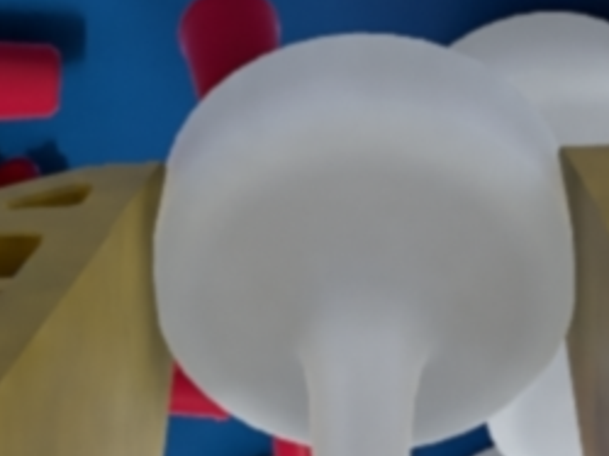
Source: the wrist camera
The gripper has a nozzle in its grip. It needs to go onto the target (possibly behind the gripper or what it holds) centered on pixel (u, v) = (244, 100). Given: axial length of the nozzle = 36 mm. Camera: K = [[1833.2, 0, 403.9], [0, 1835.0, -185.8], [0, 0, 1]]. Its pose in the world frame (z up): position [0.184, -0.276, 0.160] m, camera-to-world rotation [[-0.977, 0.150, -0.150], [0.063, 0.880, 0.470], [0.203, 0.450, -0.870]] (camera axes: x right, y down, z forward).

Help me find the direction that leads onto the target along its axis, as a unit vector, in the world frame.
[0.00, 0.00, -1.00]
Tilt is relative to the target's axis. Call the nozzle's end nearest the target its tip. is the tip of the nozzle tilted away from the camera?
yes
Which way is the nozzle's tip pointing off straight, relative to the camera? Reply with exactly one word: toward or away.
away
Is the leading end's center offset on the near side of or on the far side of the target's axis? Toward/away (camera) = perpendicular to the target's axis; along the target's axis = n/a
Far side
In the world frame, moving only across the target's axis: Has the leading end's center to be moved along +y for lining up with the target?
No
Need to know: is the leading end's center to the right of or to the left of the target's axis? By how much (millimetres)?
Right, 7.3 mm
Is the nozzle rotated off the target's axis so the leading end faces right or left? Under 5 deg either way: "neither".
Right
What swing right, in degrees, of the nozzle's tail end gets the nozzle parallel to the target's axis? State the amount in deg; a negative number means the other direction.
11.0
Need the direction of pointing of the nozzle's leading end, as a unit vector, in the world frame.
[-0.20, 0.04, -0.98]
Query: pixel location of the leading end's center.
x=366, y=203
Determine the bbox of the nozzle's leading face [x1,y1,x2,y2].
[163, 31, 569, 359]
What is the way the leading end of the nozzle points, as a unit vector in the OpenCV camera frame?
[0.00, -0.44, 0.90]
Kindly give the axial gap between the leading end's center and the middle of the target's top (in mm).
6.1 mm
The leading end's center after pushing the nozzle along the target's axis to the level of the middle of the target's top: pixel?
x=352, y=156
